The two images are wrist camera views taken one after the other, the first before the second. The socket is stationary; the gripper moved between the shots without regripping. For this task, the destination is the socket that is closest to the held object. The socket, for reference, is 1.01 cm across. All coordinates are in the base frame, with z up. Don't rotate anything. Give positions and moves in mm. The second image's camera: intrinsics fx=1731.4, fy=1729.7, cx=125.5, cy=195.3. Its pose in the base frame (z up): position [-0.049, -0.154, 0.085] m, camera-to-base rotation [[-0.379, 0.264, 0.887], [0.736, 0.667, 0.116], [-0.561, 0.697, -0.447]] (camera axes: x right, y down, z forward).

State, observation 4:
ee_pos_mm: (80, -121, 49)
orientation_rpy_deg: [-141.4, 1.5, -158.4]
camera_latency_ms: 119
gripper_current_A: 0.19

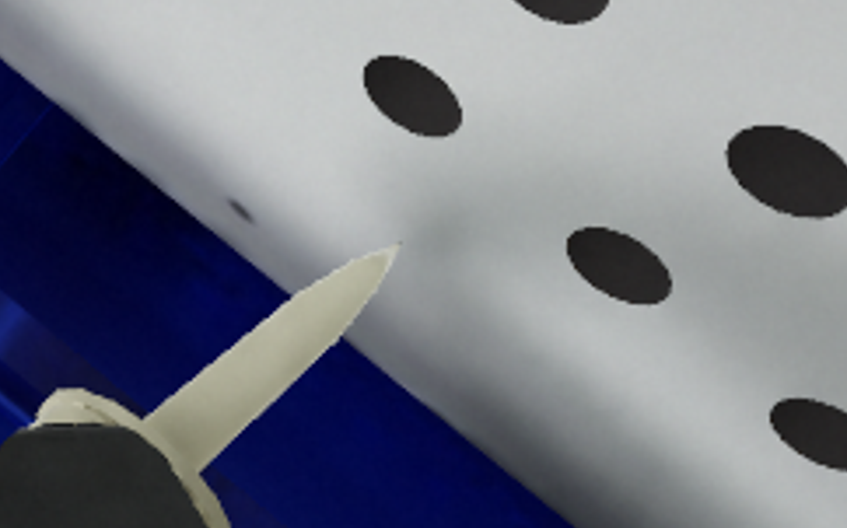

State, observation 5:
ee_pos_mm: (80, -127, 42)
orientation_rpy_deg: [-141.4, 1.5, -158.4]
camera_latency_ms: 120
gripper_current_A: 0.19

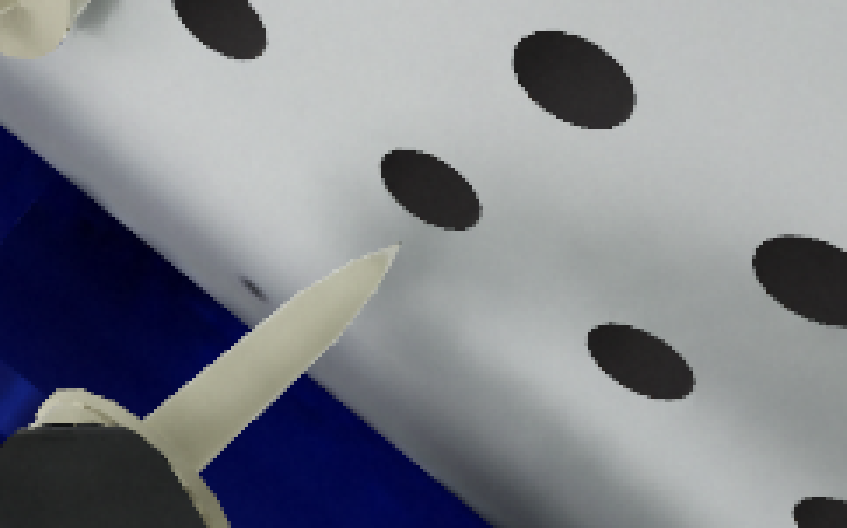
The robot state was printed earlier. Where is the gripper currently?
(80, -127, 42)
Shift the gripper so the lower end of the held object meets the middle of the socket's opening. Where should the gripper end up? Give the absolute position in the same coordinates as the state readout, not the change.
(82, -127, 35)
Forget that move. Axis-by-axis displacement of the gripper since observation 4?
(0, -6, -7)
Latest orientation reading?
[-141.4, 1.5, -158.4]
